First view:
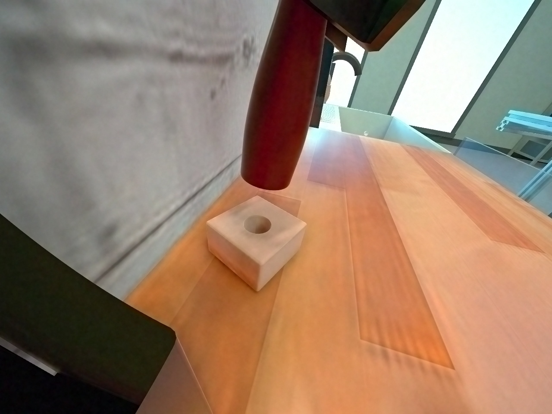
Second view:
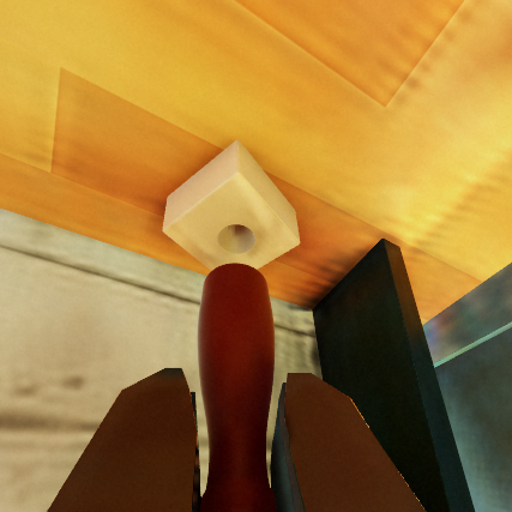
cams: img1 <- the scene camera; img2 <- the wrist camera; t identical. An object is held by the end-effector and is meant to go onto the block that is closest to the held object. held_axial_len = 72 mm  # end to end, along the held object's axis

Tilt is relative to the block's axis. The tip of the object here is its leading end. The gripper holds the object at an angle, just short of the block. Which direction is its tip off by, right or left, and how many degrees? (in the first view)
Left, 6 degrees
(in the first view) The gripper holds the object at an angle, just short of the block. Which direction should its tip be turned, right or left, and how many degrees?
Right, 6 degrees
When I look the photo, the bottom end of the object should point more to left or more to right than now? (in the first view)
right
